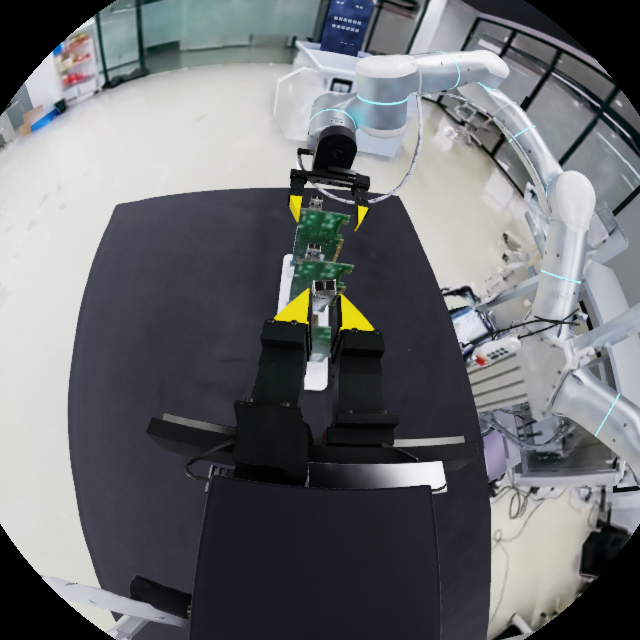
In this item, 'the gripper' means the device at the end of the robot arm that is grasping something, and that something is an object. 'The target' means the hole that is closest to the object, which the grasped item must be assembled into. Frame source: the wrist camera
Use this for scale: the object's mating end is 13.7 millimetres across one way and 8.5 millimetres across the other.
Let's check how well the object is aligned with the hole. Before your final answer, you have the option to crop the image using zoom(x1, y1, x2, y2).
zoom(270, 260, 370, 360)
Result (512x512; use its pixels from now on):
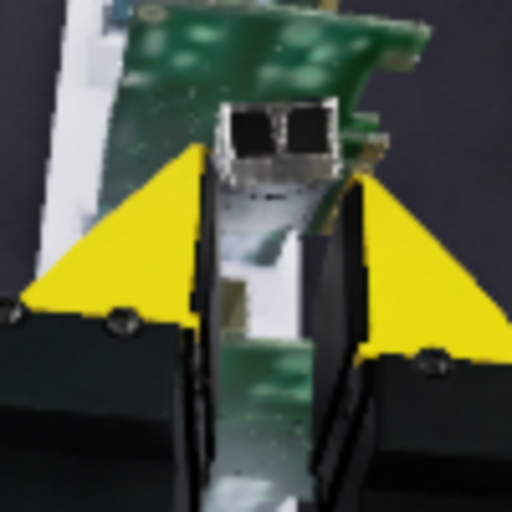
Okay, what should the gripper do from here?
Swing the object's tail end 20.1 degrees further from the camera, pivoting on its lower end. Turn it 7.4 degrees clockwise, as seen from its tail end. Shift the object 2 mm to the left and 1 mm nearer to the camera. Then slide it straight in.
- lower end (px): (255, 214)
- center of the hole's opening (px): (208, 301)
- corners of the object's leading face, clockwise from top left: (210, 191), (296, 185), (300, 238), (213, 244)
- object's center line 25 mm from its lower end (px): (264, 185)
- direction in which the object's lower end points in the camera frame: [-0.05, 0.09, 0.99]
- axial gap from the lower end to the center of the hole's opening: 34 mm
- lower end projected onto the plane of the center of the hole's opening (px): (221, 301)
